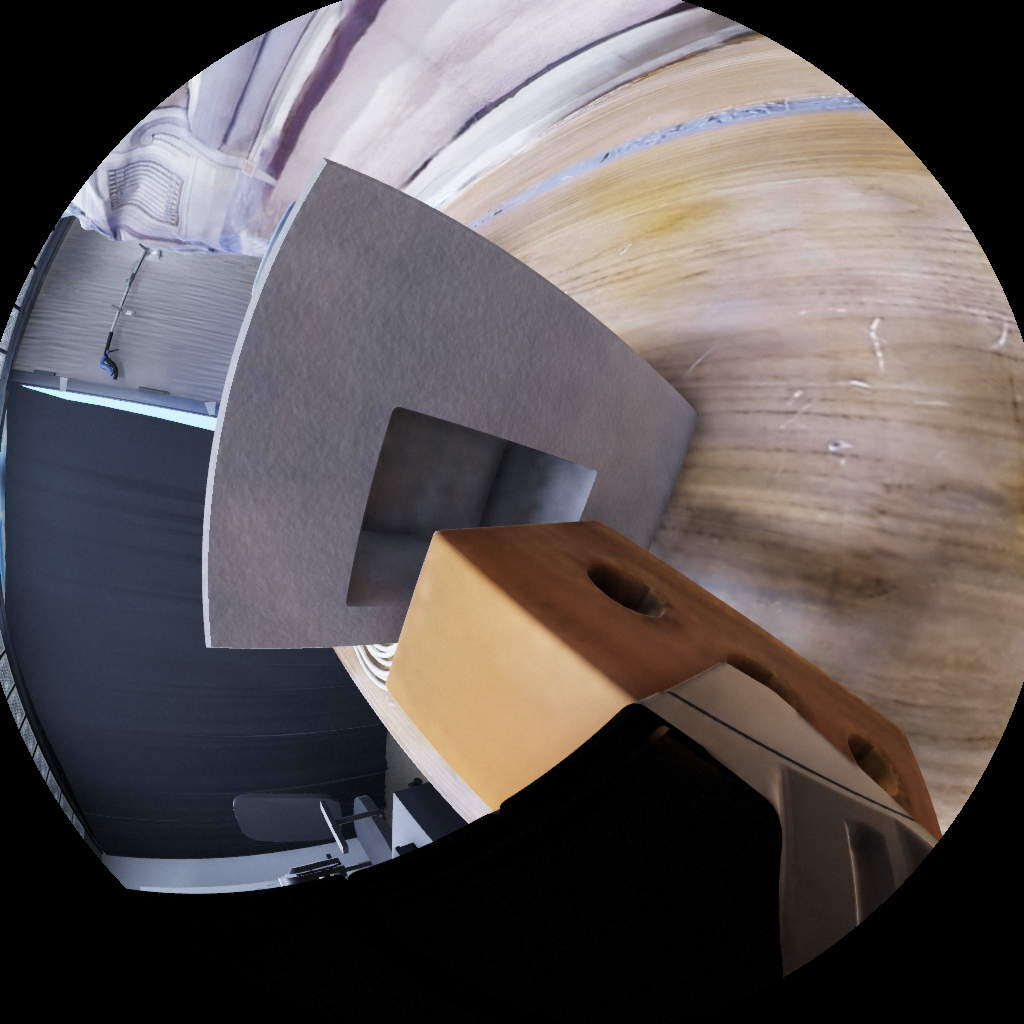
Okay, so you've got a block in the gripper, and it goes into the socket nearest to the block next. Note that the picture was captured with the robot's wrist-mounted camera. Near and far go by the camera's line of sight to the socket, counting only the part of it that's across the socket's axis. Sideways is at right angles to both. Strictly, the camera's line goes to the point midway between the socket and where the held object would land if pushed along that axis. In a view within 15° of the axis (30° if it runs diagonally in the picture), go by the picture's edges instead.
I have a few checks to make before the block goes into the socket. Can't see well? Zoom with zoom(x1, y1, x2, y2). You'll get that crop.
zoom(310, 370, 770, 830)
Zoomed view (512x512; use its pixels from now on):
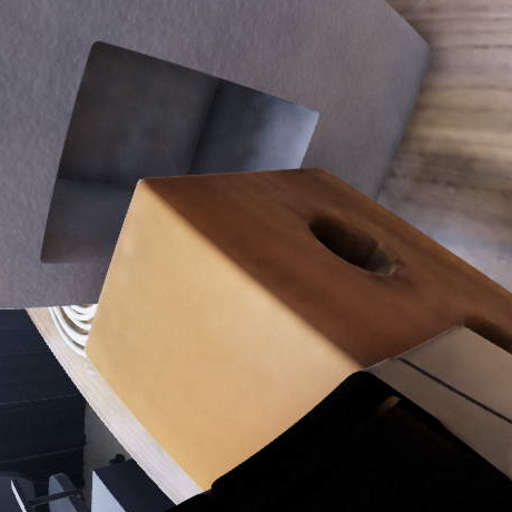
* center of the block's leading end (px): (218, 246)
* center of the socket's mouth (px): (202, 176)
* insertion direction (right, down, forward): [-0.61, -0.36, 0.70]
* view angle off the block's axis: 65 deg
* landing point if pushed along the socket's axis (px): (191, 223)
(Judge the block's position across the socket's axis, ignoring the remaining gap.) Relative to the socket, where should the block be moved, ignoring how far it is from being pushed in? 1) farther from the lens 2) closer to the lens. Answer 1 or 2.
2
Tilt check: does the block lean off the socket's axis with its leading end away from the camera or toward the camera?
toward
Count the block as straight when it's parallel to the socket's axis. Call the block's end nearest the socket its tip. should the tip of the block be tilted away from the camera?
yes
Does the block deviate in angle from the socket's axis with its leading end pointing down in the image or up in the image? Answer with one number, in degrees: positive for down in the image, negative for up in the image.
-2
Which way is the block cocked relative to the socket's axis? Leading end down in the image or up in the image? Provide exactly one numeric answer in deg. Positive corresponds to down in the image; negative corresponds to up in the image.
-2
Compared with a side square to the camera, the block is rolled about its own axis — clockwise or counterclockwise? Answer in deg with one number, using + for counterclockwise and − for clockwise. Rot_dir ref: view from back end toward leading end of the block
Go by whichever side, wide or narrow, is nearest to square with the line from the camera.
33
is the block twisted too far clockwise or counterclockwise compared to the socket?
counterclockwise
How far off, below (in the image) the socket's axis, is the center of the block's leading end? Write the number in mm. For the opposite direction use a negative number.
8.7
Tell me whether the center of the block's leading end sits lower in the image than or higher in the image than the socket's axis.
lower
